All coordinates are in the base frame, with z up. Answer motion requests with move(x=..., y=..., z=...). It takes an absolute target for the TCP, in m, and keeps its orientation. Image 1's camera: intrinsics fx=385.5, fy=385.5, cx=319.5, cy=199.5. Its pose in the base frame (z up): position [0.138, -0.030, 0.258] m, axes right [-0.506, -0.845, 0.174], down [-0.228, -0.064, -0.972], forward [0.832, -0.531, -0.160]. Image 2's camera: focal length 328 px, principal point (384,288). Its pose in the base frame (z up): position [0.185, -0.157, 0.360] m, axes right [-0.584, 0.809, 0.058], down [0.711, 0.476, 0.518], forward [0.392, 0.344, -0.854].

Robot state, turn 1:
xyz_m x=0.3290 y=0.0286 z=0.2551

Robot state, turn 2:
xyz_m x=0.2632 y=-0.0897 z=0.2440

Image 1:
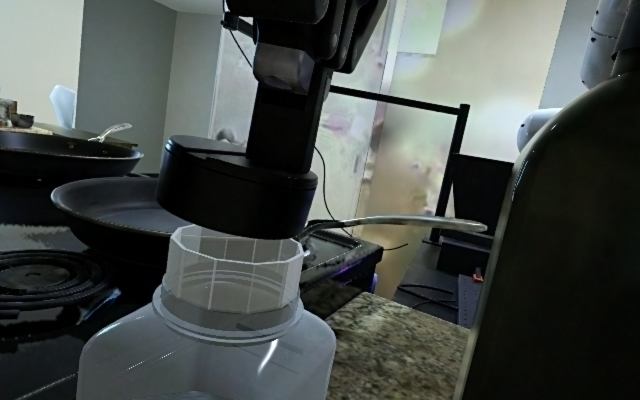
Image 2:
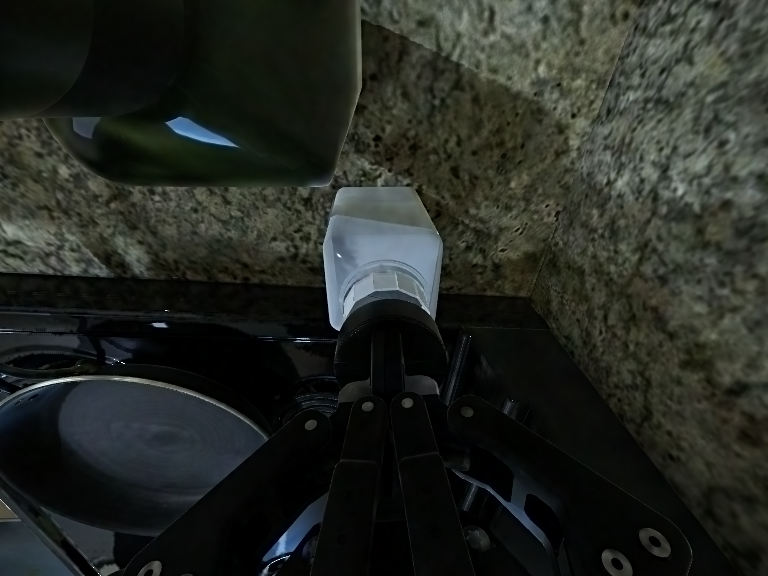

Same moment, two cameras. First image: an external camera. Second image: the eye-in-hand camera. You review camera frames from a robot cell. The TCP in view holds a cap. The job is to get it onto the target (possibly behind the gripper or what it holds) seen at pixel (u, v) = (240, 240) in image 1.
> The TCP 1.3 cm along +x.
move(x=0.2762, y=-0.0897, z=0.2440)
